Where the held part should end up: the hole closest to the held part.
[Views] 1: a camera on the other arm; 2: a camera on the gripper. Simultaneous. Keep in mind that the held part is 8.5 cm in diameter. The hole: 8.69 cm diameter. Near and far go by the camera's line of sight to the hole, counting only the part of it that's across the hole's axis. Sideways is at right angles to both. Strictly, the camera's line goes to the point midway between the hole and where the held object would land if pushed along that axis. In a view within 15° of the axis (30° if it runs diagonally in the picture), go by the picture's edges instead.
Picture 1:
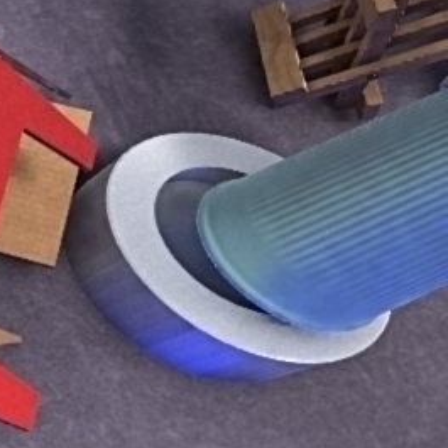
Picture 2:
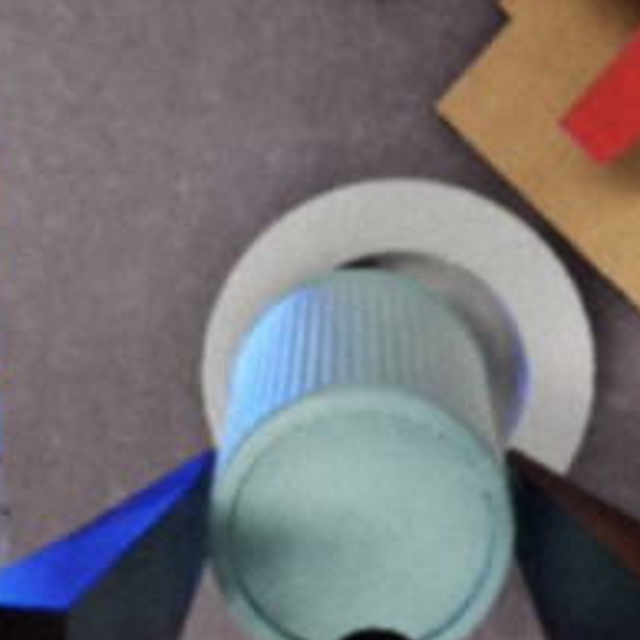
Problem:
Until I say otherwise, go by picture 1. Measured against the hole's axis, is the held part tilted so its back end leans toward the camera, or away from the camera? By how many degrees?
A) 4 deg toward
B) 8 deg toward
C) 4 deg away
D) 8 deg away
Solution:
C
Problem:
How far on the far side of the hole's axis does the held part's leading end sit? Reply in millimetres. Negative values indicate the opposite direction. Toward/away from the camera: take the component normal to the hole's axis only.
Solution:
3.1
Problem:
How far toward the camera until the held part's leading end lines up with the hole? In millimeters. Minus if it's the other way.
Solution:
3.1
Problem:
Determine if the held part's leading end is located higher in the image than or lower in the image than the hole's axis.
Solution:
Lower
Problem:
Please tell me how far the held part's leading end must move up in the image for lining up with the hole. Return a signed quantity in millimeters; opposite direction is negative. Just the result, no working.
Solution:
14.5
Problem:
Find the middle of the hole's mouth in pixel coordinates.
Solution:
(245, 236)
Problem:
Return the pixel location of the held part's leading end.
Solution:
(284, 253)
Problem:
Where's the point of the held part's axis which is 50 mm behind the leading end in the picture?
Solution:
(416, 194)
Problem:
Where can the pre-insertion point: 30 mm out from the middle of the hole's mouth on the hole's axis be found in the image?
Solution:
(309, 204)
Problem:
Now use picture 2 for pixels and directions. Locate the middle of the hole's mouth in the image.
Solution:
(400, 378)
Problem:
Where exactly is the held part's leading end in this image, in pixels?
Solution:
(359, 397)
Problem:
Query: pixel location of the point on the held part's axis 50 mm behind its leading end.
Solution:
(360, 442)
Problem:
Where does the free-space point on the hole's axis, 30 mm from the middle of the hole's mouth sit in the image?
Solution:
(406, 393)
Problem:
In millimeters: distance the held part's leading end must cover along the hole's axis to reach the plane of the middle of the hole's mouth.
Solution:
5.2 mm
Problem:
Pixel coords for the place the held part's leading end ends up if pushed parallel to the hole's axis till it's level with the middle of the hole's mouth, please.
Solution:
(359, 394)
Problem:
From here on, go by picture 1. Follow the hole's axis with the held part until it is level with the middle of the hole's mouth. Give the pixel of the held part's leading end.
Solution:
(273, 258)
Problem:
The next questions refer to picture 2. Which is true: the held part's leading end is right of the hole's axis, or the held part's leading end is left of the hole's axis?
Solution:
Left
